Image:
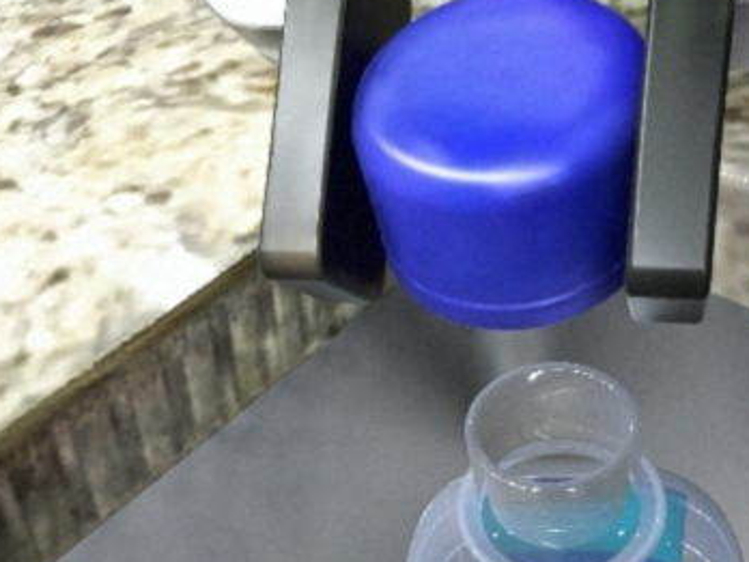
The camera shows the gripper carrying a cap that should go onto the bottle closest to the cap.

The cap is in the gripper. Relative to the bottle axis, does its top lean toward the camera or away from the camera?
toward
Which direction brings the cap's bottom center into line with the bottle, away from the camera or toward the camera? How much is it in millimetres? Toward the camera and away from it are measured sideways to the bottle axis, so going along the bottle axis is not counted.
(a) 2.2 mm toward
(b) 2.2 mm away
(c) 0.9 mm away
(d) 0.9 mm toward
b
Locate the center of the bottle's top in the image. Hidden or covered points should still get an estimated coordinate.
(551, 423)
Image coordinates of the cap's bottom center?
(517, 221)
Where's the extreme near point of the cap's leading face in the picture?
(528, 331)
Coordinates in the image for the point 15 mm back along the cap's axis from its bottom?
(503, 125)
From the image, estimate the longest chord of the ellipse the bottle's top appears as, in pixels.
176
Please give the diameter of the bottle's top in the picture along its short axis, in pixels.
129
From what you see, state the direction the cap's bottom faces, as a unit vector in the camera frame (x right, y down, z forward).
[0.23, 0.52, 0.82]
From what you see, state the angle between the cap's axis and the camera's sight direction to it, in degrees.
41
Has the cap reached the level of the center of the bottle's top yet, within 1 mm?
no
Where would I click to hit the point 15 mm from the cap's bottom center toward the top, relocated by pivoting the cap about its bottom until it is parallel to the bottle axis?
(504, 106)
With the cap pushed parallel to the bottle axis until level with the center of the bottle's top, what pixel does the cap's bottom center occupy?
(540, 436)
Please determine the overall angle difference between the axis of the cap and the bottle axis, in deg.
12
